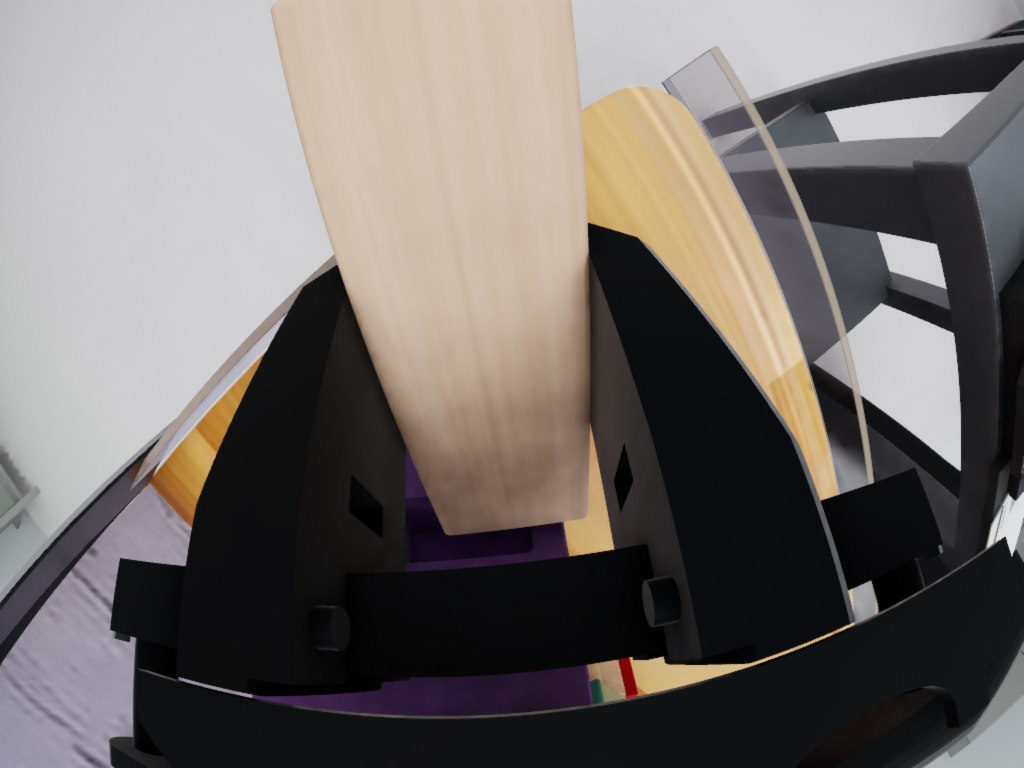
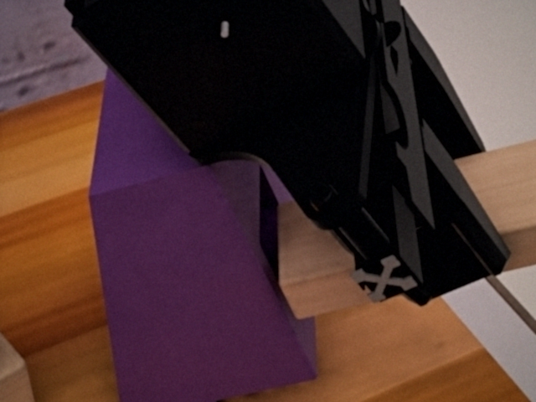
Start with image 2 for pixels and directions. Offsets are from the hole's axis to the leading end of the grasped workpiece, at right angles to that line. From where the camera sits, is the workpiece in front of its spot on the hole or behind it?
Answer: in front
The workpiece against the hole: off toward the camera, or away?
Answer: toward the camera
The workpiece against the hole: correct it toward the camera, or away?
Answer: away
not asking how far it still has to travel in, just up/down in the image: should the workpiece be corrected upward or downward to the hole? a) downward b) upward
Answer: b
